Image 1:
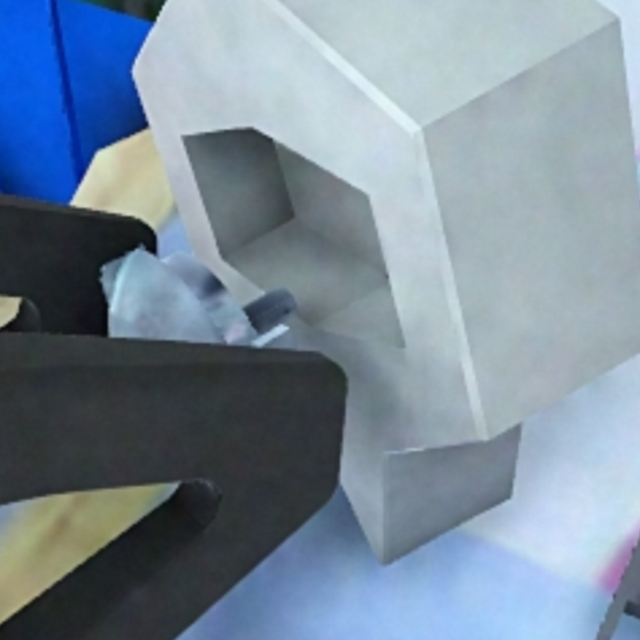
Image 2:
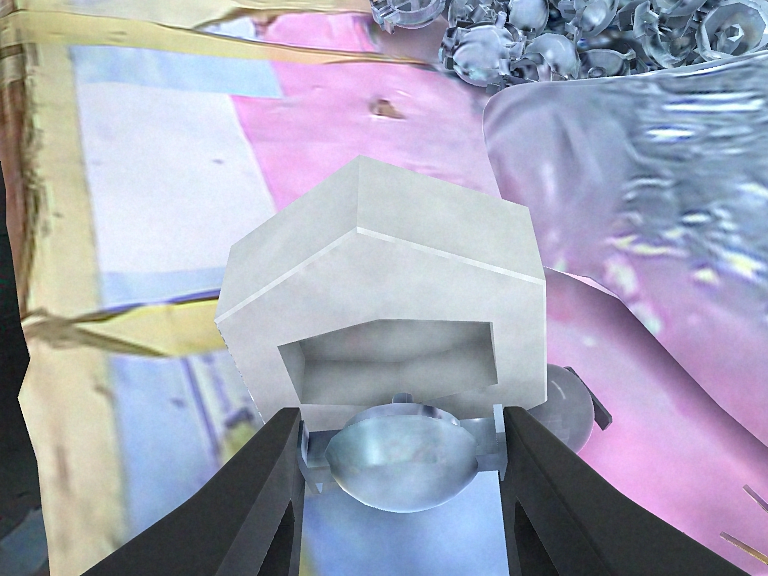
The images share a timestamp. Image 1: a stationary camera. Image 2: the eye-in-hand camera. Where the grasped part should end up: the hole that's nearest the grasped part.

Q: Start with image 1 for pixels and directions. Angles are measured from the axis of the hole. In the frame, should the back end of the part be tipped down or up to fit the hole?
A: up
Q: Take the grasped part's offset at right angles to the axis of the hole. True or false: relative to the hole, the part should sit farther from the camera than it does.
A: False
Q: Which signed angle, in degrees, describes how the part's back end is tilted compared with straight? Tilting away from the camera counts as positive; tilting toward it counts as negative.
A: +2°
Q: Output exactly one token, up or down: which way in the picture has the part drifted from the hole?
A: down
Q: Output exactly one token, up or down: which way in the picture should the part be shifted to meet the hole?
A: up
